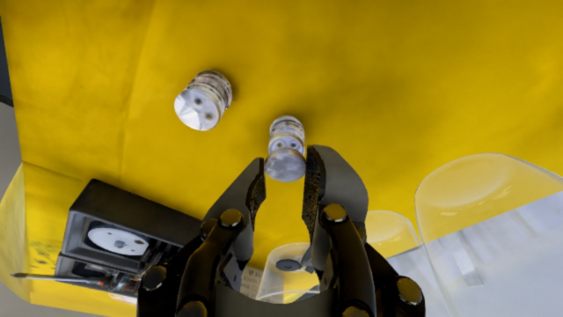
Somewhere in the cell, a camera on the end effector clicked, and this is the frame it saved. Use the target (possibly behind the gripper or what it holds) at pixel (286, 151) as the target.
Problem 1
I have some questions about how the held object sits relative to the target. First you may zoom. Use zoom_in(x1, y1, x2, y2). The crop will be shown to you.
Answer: zoom_in(230, 110, 330, 210)
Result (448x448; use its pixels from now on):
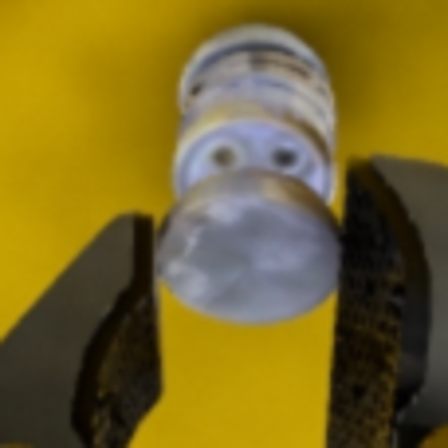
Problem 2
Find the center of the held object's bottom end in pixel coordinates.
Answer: (252, 230)
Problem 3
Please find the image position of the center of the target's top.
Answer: (253, 185)
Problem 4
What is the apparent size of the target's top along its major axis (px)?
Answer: 166 px
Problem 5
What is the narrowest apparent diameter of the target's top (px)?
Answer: 128 px
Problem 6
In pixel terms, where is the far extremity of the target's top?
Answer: (252, 245)
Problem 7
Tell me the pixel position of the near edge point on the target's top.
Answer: (255, 116)
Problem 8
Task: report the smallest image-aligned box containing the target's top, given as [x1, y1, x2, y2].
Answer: [171, 117, 336, 245]
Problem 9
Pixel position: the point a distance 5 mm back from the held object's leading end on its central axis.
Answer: (250, 256)
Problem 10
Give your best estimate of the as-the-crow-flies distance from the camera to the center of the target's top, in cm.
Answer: 14.9 cm
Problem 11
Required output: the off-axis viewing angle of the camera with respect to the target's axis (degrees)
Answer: 40°
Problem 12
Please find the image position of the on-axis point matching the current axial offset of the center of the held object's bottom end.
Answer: (252, 261)
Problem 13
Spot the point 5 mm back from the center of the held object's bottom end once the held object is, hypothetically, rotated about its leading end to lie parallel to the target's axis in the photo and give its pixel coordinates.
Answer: (251, 256)
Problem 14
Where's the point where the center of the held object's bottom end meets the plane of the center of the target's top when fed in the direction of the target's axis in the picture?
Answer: (253, 155)
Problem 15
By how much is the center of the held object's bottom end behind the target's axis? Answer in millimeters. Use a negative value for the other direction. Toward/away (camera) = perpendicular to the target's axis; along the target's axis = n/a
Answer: -5.8
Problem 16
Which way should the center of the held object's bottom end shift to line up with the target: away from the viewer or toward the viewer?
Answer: Away
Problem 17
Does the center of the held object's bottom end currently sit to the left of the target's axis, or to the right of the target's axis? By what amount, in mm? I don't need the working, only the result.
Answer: Left, 0.1 mm
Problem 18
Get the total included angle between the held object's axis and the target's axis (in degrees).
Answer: 2°
